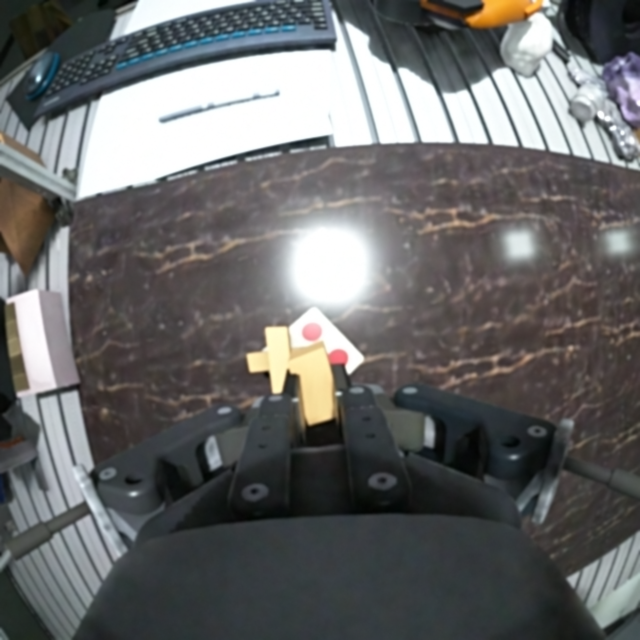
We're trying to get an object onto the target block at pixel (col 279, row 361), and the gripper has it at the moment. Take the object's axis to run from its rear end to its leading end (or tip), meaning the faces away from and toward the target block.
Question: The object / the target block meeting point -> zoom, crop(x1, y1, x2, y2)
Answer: crop(250, 260, 440, 450)
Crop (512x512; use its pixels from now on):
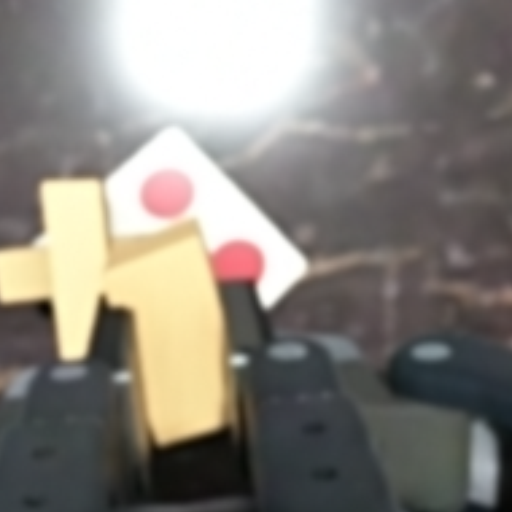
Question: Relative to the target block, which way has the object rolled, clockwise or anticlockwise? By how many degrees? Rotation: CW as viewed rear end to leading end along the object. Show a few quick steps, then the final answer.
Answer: Across its leading end, its midline runs from x=133, y=326 to x=225, y=302
Matched to the target block, that would run from x=131, y=318 to x=226, y=309
So it's rolled about 10° anticlockwise
Final answer: Anticlockwise, 10°
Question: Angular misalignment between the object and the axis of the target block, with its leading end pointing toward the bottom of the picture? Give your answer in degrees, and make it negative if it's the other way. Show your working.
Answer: Leading end at x=178, y=314
10 mm back along its center line: x=178, y=335
If it were straight, that would be at x=177, y=322
The difference has a component of 13.2 px toward the bottom of the picture
At about 5.53 px/mm, that's 13.2 / 5.53 = 2.4 mm
Its rear end leans asin(2.4 / 10) = 14° that way, so its leading end points toward the top of the picture
Final answer: -14
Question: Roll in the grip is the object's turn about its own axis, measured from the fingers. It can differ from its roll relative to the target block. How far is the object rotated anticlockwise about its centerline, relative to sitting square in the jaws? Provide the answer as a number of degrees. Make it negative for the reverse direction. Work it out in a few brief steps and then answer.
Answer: Across its leading end, its midline runs from x=133, y=326 to x=225, y=302
Square in the fingers, that would run from x=131, y=318 to x=226, y=310
So it's rolled about 10° anticlockwise
Final answer: 10
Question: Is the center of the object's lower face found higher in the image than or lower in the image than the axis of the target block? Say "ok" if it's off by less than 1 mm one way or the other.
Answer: Lower
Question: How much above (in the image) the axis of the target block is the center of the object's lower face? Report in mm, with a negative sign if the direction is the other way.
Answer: -4.4
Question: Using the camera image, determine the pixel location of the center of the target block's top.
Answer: x=80, y=273
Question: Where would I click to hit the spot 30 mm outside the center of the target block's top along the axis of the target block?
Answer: x=59, y=289
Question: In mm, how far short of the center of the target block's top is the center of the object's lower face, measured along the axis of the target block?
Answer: Unclear when looking along the axis: roughly 15 to 36 mm. A look from the side would settle it.
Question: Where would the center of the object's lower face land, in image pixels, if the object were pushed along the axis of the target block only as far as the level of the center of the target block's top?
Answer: x=181, y=293
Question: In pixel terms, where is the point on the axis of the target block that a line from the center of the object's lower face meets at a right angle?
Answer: x=58, y=290
